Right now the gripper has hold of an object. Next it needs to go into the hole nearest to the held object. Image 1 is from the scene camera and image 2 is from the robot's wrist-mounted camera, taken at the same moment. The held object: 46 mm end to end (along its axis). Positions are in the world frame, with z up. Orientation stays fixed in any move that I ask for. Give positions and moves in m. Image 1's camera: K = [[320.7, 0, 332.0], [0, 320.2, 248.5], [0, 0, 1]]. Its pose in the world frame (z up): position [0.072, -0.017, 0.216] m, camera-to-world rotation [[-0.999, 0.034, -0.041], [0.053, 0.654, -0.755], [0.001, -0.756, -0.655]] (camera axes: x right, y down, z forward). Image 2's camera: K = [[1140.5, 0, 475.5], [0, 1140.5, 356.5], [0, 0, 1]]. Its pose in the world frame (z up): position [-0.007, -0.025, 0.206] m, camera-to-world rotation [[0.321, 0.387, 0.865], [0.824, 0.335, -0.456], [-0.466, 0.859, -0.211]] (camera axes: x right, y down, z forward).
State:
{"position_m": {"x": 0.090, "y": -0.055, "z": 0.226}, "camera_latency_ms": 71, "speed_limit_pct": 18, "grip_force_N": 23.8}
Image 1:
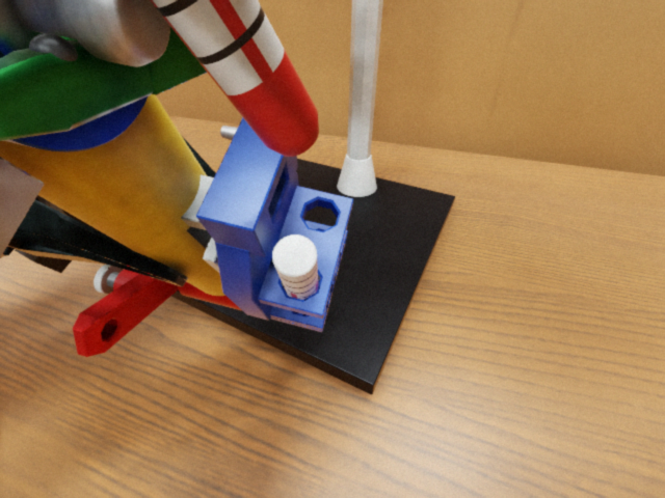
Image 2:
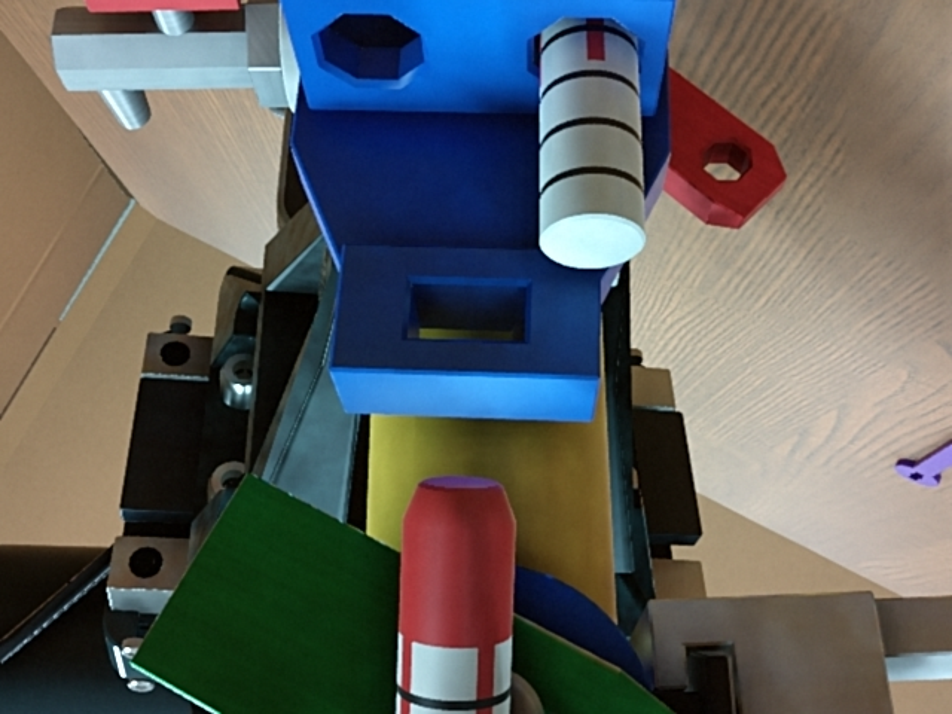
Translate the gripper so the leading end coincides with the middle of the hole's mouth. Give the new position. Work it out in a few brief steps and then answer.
Now at {"x": 0.090, "y": -0.055, "z": 0.226}
Move by {"x": -0.003, "y": -0.028, "z": -0.033}
x: 0.090 - 0.003 = 0.087
y: -0.055 - 0.028 = -0.083
z: 0.226 - 0.033 = 0.193
Answer: {"x": 0.087, "y": -0.083, "z": 0.193}

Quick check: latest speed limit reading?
18%
